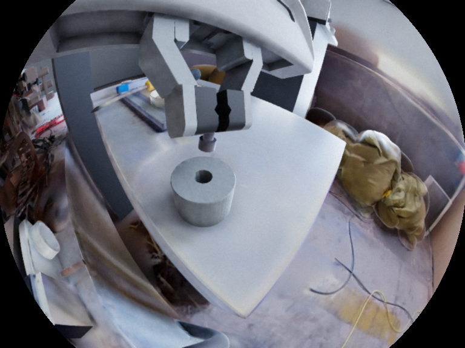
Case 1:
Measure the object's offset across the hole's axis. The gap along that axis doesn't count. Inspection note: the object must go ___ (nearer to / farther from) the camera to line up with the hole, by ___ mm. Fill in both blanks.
Nearer to, 3.5 mm
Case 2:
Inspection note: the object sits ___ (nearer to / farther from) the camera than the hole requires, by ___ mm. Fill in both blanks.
Farther from, 3.5 mm
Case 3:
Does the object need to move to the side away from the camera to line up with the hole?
No
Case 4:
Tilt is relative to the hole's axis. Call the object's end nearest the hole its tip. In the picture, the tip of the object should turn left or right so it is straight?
right
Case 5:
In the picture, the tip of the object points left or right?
left
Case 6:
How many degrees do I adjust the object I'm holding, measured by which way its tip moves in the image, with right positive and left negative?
7°
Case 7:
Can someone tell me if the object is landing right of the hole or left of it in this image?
It's landing right of it.
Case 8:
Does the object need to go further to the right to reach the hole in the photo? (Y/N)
N
